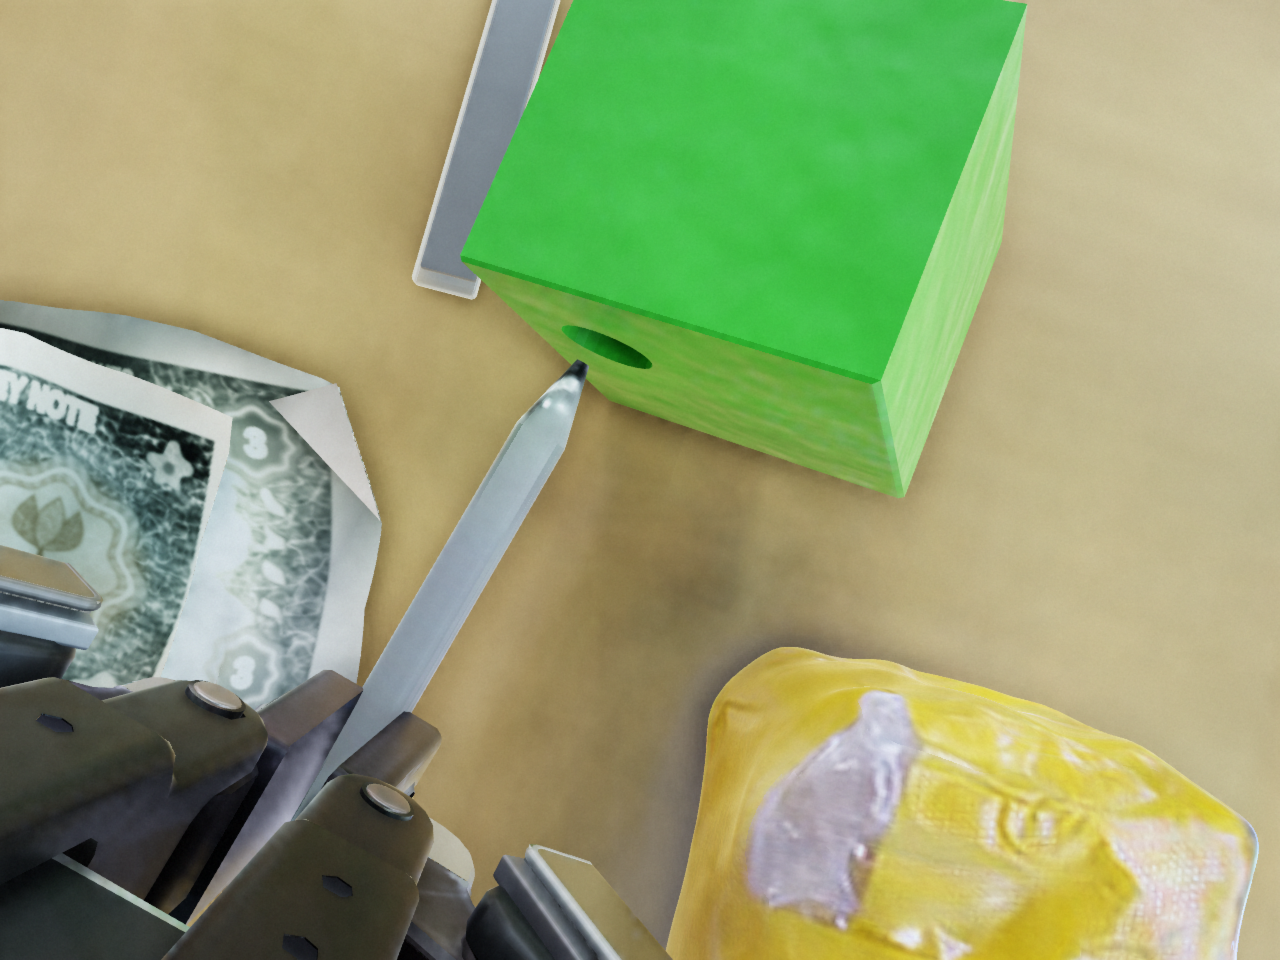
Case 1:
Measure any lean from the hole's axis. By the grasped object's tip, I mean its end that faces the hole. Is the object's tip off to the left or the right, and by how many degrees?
The right, 7°

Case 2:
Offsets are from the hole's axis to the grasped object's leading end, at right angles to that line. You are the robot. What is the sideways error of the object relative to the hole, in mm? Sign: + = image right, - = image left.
-2.3 mm

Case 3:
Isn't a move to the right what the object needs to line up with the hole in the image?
Yes

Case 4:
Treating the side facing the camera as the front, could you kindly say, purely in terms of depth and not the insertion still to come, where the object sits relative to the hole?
Behind it

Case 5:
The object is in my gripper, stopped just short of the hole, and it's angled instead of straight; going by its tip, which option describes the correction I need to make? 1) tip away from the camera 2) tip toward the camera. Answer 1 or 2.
1

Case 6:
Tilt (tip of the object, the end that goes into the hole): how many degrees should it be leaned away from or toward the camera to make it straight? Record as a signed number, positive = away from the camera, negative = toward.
5°

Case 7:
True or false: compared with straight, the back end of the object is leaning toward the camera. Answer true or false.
false
